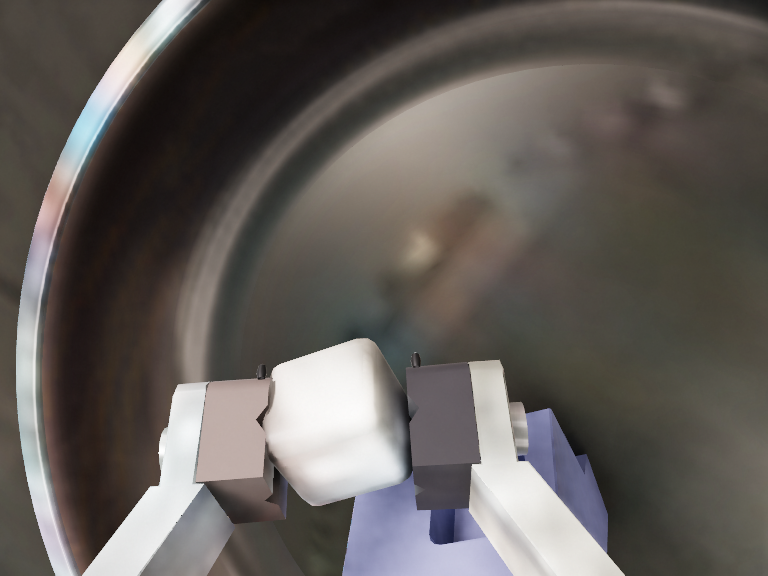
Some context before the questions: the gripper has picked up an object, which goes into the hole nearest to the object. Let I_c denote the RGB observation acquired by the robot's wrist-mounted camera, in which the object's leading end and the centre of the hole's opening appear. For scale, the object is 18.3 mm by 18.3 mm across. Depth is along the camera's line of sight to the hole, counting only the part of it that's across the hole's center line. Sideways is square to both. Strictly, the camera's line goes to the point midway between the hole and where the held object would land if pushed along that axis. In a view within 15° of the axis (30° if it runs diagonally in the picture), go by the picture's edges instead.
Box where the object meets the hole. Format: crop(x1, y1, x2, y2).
crop(310, 256, 630, 576)
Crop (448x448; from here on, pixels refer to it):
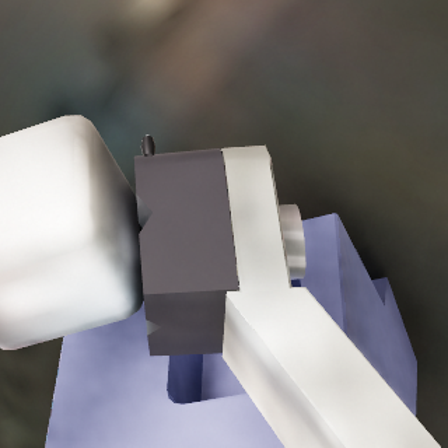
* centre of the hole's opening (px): (234, 332)
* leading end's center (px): (75, 279)
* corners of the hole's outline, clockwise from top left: (174, 289), (299, 262), (305, 383), (165, 407)
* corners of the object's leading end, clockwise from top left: (10, 244), (143, 203), (151, 320), (3, 361)
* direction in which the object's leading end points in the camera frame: [0.39, 0.71, 0.58]
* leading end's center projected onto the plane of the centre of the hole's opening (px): (173, 407)
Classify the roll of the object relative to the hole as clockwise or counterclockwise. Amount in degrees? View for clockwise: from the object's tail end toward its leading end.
counterclockwise, 7°
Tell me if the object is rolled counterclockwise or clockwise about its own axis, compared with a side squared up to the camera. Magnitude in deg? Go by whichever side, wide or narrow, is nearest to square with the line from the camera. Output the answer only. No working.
clockwise, 27°
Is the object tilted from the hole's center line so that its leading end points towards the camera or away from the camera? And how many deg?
away, 5°
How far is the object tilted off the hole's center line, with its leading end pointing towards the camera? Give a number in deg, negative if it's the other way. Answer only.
-5
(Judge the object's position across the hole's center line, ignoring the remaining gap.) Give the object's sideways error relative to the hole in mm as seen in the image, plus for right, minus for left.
-12.3 mm
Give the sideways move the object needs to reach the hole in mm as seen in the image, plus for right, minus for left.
+12.3 mm
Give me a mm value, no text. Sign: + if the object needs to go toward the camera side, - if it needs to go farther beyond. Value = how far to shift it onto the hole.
-3.9
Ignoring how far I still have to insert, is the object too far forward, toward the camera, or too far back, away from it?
It's too far forward.
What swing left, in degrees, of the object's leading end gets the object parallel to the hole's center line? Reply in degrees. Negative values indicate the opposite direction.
-2
